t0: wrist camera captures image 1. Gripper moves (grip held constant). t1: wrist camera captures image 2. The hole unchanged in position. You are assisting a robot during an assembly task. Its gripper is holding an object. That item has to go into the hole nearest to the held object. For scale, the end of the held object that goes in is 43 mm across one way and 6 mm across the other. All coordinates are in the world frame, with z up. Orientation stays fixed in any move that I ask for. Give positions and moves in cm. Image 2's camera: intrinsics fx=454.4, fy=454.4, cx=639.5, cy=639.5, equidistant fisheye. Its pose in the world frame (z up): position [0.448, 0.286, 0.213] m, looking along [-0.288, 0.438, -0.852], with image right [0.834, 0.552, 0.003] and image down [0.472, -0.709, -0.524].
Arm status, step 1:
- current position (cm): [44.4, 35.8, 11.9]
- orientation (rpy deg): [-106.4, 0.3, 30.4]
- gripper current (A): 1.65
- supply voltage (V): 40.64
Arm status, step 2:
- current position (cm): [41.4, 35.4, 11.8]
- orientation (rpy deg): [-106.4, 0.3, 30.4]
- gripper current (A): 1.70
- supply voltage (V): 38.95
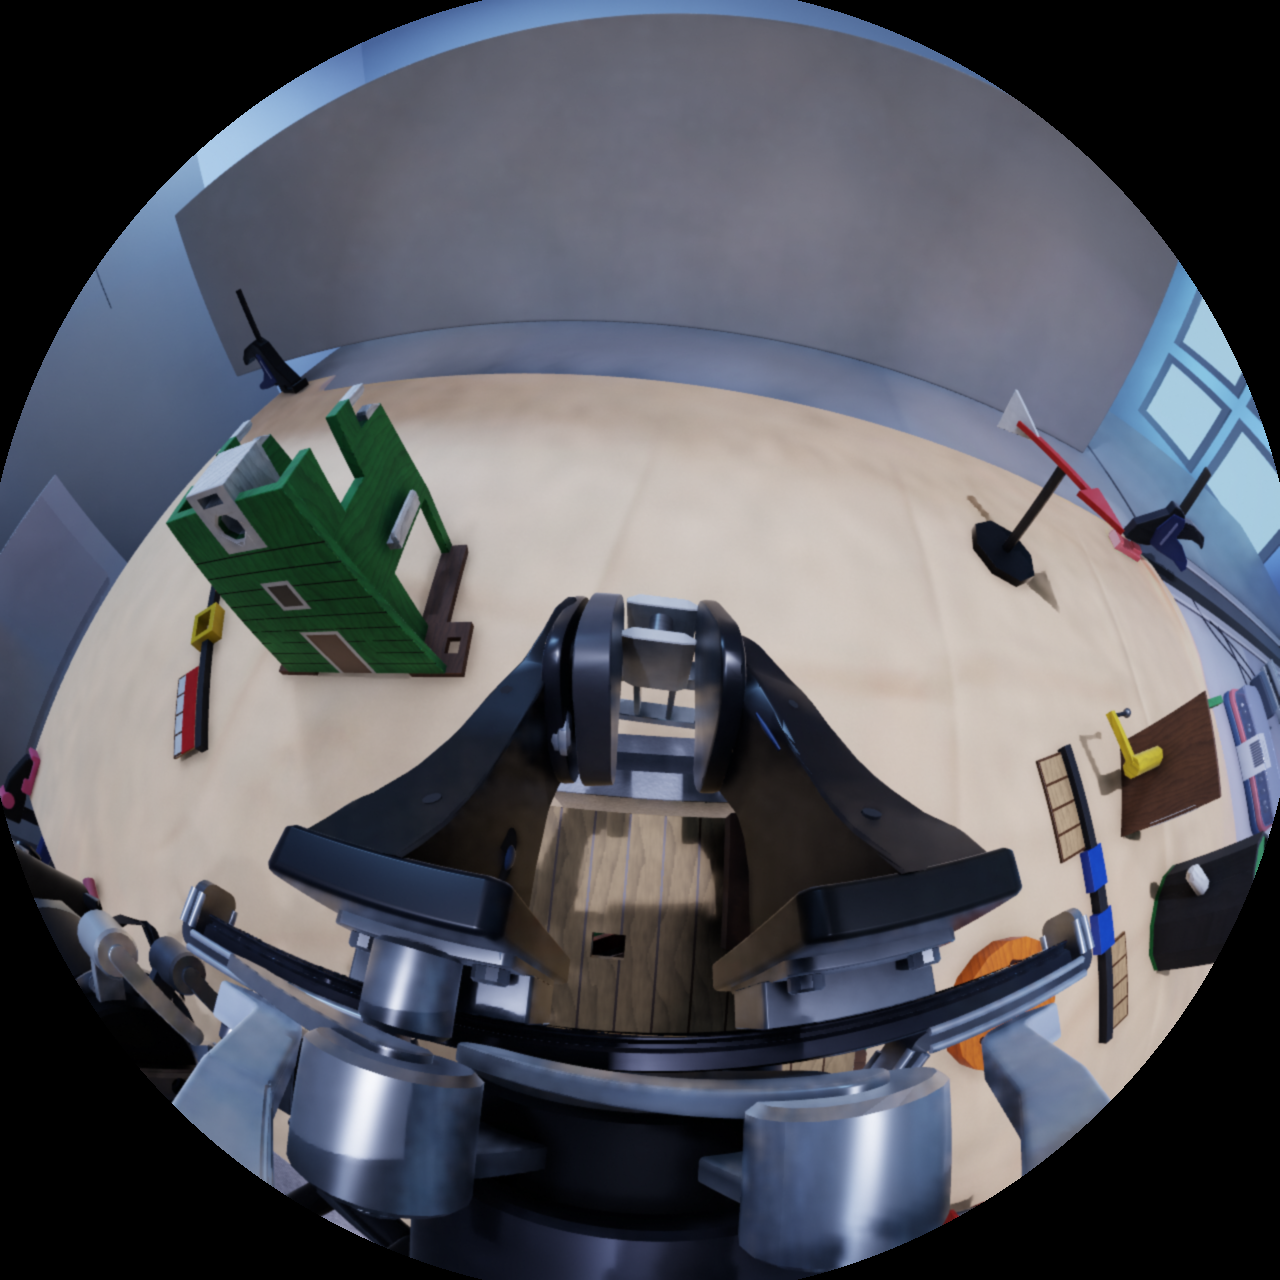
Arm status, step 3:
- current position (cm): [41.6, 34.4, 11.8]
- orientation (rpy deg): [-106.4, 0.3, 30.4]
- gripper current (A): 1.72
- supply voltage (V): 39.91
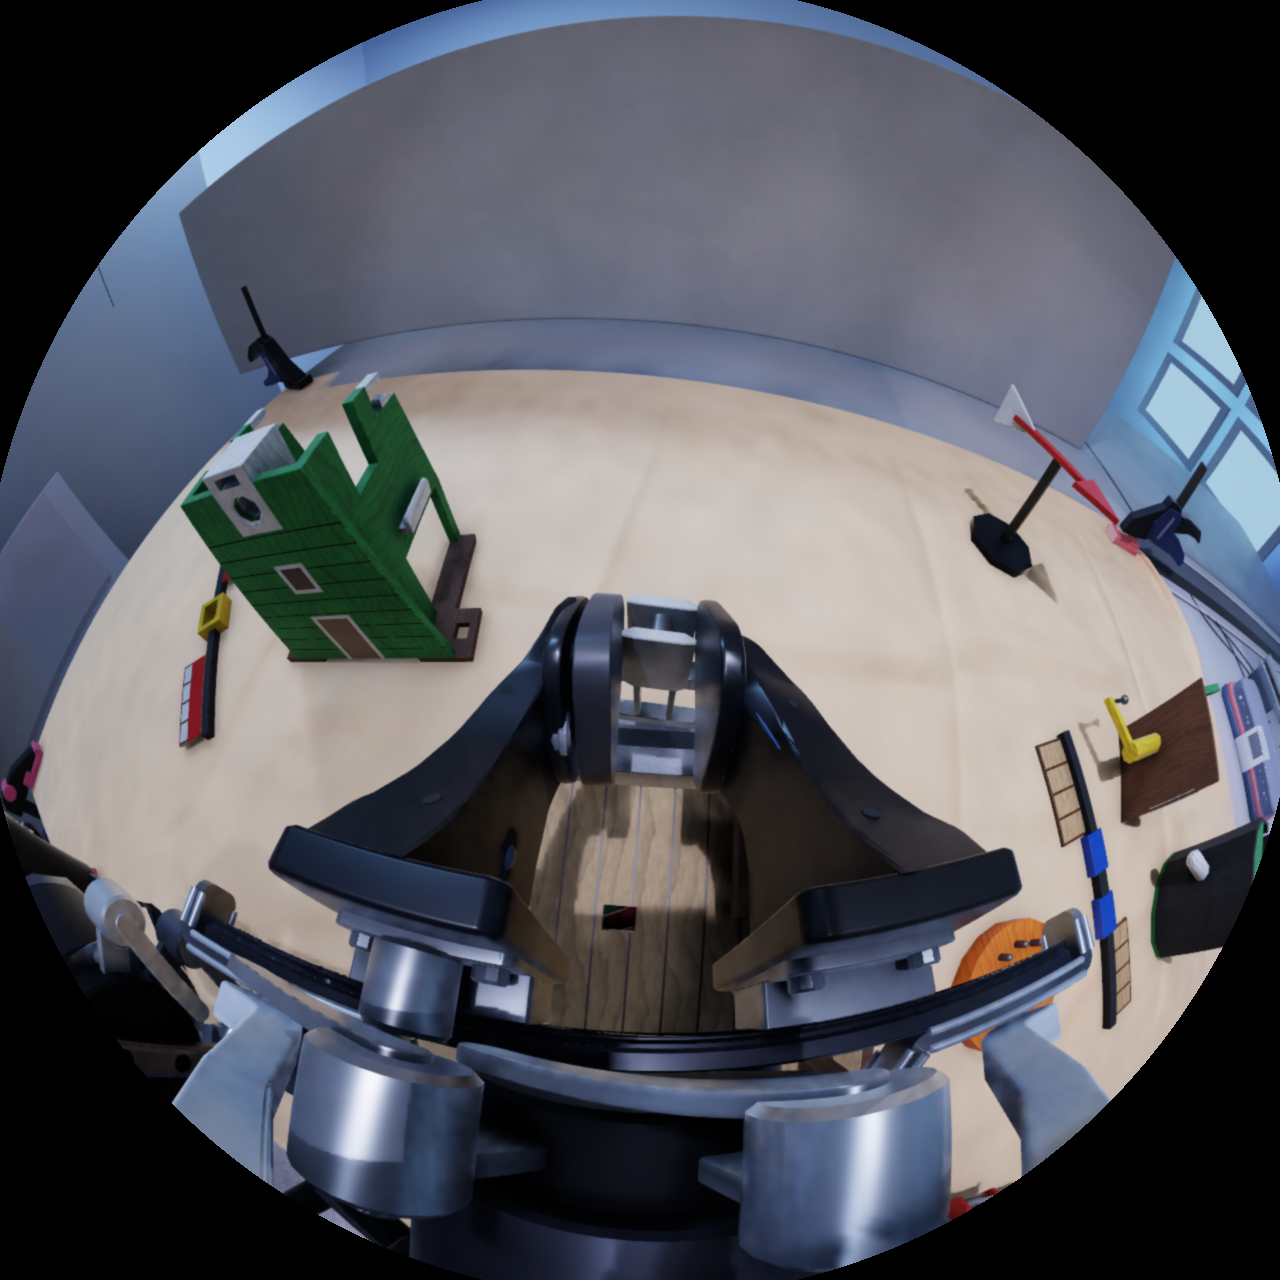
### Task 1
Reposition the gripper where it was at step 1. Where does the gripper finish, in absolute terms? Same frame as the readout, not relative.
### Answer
[44.4, 35.8, 11.9]
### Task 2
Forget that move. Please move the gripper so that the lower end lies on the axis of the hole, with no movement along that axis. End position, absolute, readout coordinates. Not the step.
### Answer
[41.9, 34.3, 11.8]
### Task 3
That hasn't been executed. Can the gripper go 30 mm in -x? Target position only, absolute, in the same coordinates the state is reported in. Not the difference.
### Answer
[38.6, 34.4, 11.8]
